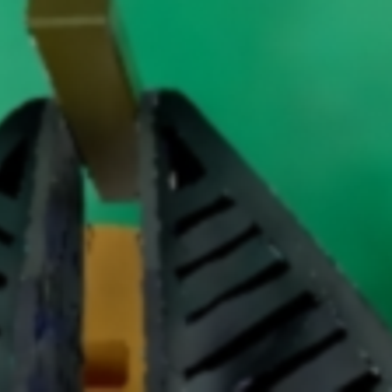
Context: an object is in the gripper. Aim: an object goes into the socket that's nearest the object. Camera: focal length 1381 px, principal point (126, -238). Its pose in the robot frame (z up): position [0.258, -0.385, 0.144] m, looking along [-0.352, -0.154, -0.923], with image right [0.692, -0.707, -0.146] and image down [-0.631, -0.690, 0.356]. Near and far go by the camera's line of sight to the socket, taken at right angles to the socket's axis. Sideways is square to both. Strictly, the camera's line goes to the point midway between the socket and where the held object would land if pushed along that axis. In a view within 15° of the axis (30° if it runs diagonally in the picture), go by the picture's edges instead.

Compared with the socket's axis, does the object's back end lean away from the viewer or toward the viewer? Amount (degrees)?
1° away

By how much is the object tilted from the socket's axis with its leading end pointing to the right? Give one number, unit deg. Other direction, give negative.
-1

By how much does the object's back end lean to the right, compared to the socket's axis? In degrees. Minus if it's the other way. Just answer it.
1

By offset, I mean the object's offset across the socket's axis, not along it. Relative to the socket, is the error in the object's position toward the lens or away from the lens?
Away from the lens

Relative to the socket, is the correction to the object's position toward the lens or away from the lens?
Toward the lens

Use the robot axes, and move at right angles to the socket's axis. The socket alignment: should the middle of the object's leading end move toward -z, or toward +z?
+z

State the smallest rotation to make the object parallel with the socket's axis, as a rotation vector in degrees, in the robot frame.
[1, -1, 0]

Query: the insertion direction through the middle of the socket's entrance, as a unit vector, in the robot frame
[-0.55, -0.67, -0.49]
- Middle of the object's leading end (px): (133, 184)
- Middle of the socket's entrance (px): (93, 364)
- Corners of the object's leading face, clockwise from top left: (100, 165), (169, 164), (167, 203), (97, 205)
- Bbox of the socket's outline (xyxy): [56, 340, 129, 388]
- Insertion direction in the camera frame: [0.17, 0.64, 0.75]
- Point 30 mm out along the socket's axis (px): (23, 246)
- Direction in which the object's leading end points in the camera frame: [0.16, 0.65, 0.74]
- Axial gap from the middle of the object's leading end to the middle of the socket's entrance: 23 mm
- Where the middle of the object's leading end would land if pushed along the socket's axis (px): (172, 281)
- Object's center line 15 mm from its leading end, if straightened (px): (101, 105)
